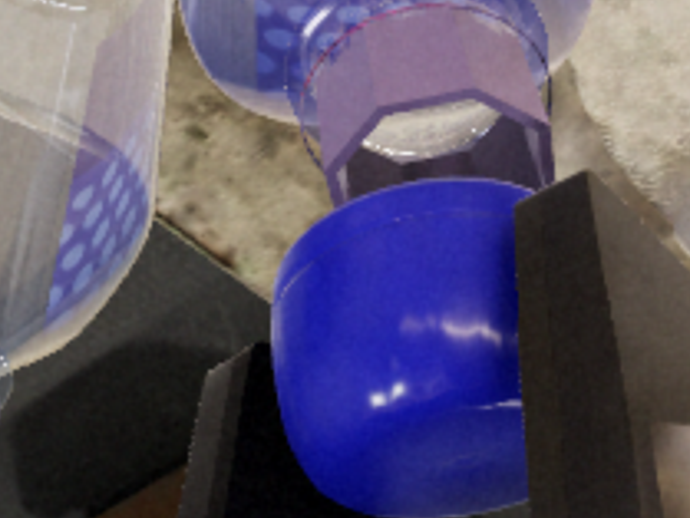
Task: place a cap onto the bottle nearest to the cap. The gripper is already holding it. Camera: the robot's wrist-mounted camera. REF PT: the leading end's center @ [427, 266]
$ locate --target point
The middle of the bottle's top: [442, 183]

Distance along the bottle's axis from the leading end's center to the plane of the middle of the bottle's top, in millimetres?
12.4 mm
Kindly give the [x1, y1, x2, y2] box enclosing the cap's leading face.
[272, 170, 579, 344]
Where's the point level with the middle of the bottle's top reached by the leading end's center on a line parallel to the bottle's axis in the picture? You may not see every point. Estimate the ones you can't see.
[411, 183]
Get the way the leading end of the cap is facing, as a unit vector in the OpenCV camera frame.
[-0.12, -0.73, 0.68]
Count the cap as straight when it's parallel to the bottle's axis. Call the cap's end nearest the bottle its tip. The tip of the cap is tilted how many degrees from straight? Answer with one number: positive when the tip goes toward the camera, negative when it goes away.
+10.5°
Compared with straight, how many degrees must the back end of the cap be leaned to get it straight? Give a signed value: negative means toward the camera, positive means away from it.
-10.5°
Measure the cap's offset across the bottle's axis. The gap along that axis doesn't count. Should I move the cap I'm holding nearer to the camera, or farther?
I should move it farther.
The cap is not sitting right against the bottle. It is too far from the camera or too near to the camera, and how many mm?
Too near to the camera, by 1.0 mm.
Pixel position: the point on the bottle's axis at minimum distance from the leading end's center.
[461, 266]
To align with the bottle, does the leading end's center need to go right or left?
Right
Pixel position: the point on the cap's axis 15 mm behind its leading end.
[454, 407]
